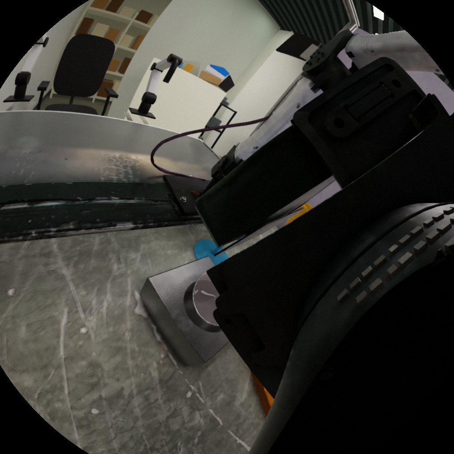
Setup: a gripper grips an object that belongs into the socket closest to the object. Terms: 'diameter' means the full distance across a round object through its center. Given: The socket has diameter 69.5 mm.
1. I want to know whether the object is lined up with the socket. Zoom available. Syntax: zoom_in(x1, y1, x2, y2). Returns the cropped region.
zoom_in(150, 250, 250, 350)
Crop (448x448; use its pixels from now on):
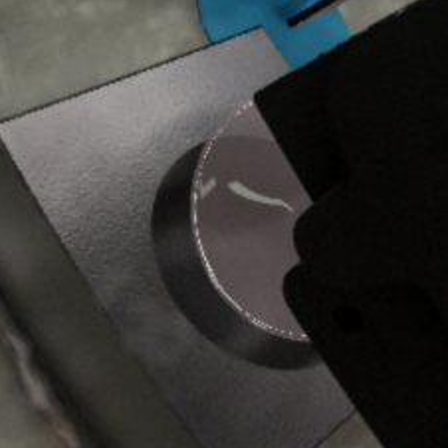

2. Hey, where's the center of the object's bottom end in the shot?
(313,212)

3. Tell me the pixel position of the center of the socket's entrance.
(271,247)

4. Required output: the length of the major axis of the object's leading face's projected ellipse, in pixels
257

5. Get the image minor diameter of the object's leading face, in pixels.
229

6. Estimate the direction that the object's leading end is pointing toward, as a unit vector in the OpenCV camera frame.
[-0.50, 0.41, 0.76]

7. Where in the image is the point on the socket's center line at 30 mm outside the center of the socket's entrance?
(330,202)

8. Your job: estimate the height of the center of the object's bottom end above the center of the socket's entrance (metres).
0.0171

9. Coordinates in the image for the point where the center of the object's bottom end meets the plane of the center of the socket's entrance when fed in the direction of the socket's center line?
(280,236)

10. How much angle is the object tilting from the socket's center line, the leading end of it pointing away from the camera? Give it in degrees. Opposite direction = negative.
15.6

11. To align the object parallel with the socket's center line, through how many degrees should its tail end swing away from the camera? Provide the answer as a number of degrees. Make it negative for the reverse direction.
15.6

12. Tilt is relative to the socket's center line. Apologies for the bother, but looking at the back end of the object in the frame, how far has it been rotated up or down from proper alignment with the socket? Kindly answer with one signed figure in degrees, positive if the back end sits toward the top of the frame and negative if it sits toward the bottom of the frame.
-12.6°

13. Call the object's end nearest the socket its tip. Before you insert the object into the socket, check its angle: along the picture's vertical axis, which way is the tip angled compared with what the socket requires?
Up

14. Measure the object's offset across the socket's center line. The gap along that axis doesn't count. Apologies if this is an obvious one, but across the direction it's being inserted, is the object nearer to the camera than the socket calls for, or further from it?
further

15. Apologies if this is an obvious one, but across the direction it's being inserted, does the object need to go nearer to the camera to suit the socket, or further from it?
nearer

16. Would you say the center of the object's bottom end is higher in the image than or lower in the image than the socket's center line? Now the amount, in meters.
0.0008 m higher

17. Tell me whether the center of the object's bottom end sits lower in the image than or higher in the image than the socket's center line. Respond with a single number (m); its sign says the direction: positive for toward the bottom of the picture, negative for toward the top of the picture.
-0.0008
